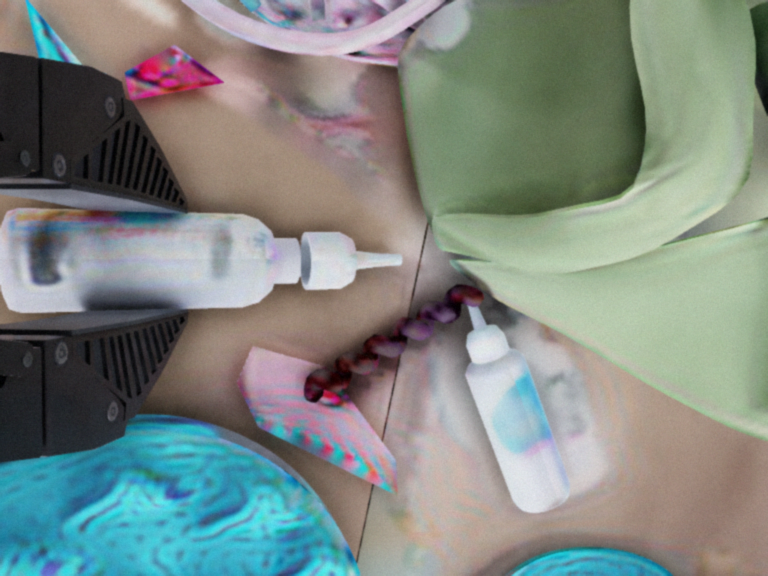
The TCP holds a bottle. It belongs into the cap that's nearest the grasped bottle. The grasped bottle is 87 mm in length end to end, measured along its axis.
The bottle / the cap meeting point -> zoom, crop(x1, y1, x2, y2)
crop(70, 120, 330, 380)
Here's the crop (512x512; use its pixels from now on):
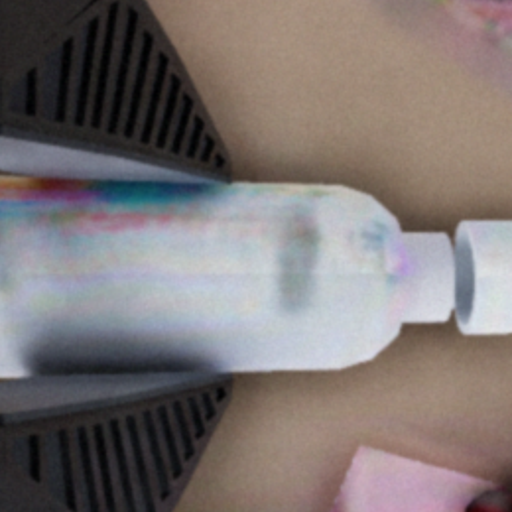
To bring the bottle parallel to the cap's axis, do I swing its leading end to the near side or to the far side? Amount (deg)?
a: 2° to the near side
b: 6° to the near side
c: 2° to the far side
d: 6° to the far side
a
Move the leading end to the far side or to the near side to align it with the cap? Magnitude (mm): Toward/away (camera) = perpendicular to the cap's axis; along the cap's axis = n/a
Near side, 1.6 mm
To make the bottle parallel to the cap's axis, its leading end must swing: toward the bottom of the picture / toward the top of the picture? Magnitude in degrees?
Up, 1°
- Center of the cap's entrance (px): (463, 277)
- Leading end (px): (443, 277)
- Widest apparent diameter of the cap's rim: 96 px
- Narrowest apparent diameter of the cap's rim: 21 px
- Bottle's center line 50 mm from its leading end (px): (137, 277)
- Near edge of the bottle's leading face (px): (454, 277)
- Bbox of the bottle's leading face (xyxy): [433, 232, 454, 321]
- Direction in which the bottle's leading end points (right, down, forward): [0.93, -0.02, 0.37]
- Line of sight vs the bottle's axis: 76°
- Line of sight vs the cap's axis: 77°
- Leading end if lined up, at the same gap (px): (445, 277)
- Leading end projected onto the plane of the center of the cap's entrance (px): (461, 277)
